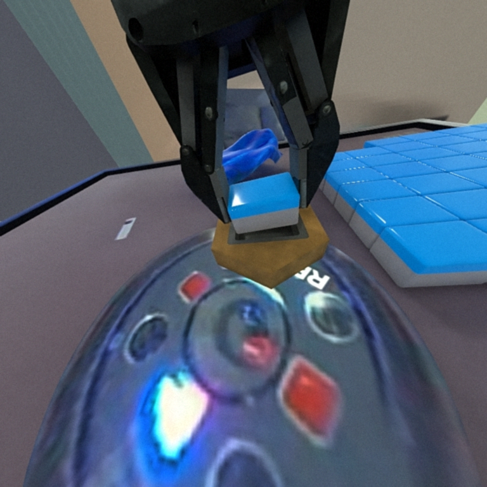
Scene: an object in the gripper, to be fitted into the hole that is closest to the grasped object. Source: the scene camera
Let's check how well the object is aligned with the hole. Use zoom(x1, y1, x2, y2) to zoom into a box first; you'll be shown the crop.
zoom(220, 150, 340, 270)
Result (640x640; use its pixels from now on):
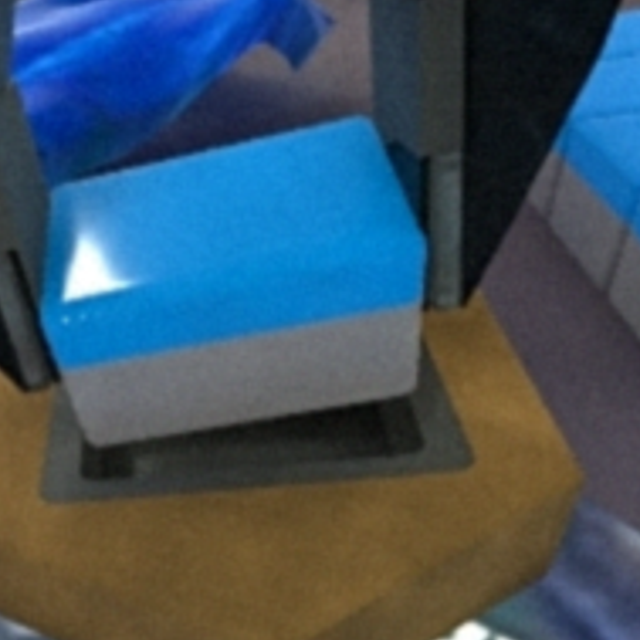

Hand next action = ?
Tilt the object's top 5 degrees right and 6 degrees farther from the camera, pivoting on its lower end. Then push it straight in.

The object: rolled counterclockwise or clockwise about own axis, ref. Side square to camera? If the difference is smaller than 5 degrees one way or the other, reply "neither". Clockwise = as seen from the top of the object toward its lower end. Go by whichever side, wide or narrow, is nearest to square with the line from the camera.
neither

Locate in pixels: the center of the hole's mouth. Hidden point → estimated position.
(239, 390)

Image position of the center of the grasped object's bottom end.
(236, 349)

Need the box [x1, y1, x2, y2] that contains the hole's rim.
[78, 311, 429, 482]

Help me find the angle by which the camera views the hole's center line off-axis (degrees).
52 degrees

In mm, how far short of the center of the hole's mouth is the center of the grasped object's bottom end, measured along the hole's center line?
8.6 mm

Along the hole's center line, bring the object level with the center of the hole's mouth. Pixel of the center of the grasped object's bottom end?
(238, 390)

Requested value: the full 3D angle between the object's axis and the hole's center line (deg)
8 degrees
